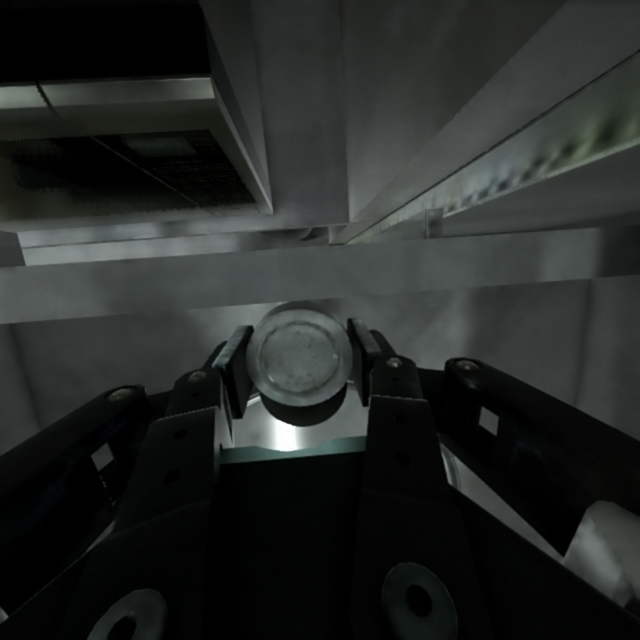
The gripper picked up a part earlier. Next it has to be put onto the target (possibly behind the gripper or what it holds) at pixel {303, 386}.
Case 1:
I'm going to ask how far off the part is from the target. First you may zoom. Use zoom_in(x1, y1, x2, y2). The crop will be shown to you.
zoom_in(160, 220, 440, 500)
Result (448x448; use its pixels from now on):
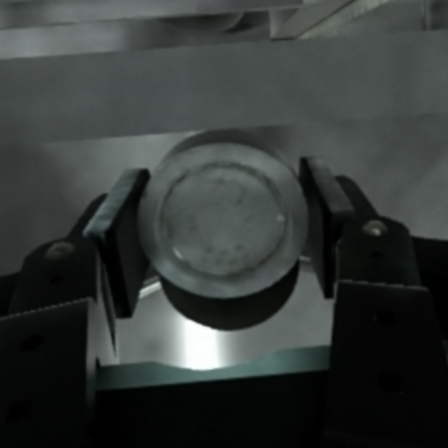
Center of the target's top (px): (229, 266)
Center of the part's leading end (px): (225, 203)
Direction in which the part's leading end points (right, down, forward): [-0.05, -0.32, 0.95]
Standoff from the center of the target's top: 5.3 mm
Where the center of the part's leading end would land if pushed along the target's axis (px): (225, 197)

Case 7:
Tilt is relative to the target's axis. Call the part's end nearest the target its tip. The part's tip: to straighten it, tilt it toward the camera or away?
Away, by 8°.

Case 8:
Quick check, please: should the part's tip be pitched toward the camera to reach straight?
No

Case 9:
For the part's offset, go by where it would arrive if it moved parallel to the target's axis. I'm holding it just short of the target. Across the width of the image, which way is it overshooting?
To the left.

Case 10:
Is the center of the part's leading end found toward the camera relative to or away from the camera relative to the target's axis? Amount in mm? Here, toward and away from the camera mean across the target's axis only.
Toward, 20.4 mm
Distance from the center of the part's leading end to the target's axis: 20.4 mm
